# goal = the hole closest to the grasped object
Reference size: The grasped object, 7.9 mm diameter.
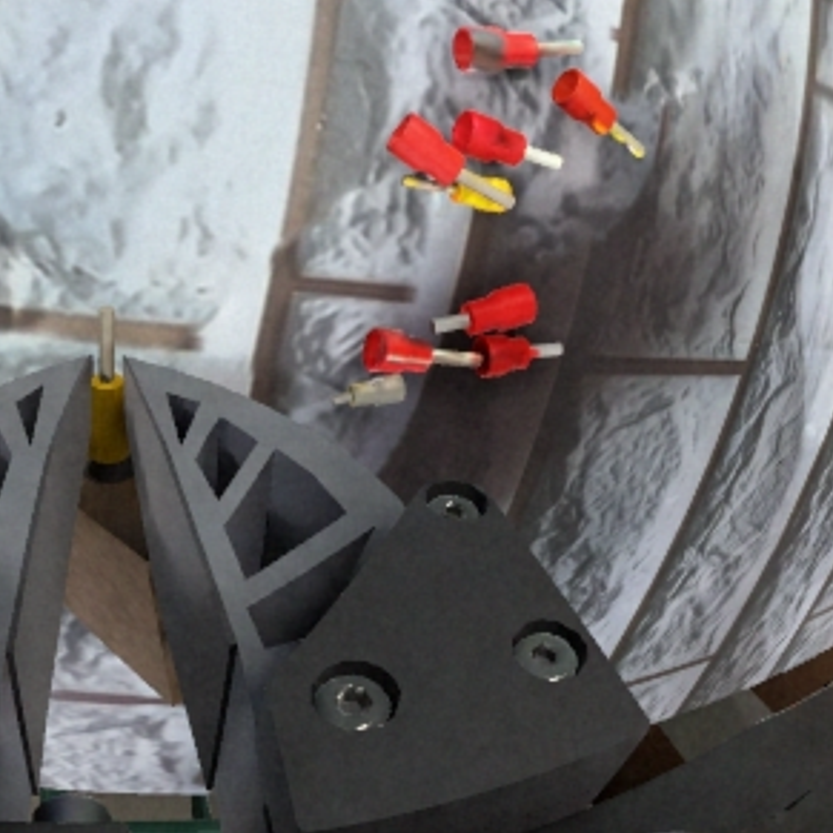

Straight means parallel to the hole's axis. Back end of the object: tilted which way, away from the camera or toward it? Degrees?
Toward the camera, 4.6°
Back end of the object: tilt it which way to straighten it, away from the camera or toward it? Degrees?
Away from the camera, 4.6°
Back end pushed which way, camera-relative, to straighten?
Away from the camera.
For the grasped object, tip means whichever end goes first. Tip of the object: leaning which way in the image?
Left
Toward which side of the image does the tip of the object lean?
Left
